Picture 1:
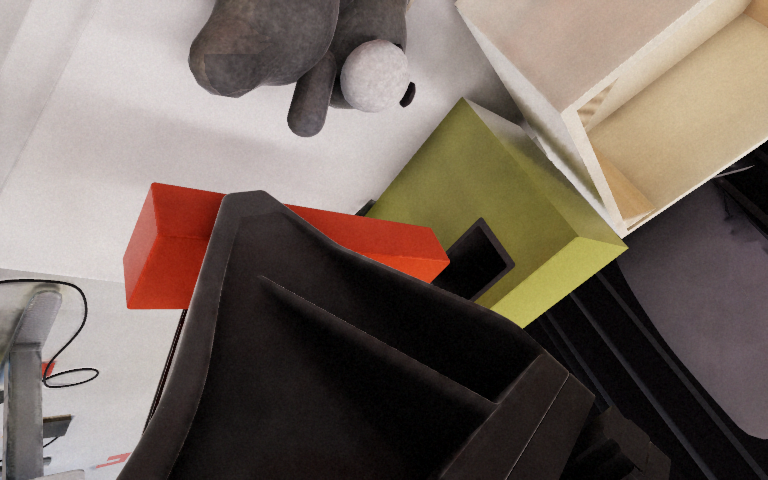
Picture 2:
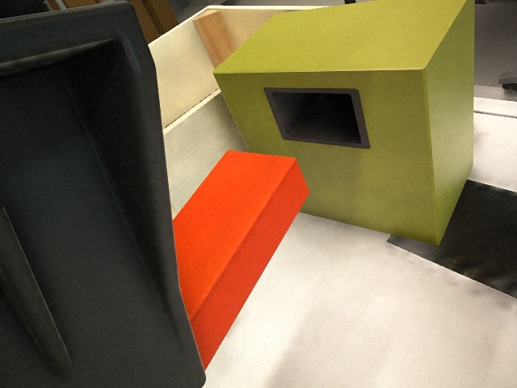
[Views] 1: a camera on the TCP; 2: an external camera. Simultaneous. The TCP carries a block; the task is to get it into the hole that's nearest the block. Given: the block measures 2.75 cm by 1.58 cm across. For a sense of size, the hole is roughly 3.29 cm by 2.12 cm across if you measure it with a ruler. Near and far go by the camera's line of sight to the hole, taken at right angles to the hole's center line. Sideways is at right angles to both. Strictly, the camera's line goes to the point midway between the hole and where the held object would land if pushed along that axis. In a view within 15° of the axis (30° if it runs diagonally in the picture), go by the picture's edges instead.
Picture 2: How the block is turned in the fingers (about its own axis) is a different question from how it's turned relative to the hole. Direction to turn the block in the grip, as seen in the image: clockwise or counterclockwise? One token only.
counterclockwise
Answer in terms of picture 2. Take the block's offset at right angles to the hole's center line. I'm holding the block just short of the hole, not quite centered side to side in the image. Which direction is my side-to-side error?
Leftward.
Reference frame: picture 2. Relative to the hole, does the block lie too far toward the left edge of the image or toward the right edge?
It lies too far toward the left edge.
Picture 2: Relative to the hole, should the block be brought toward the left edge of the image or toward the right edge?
It should be brought toward the right edge.
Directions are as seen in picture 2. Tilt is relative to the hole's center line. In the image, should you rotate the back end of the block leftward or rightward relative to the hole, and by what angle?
Leftward, 3°
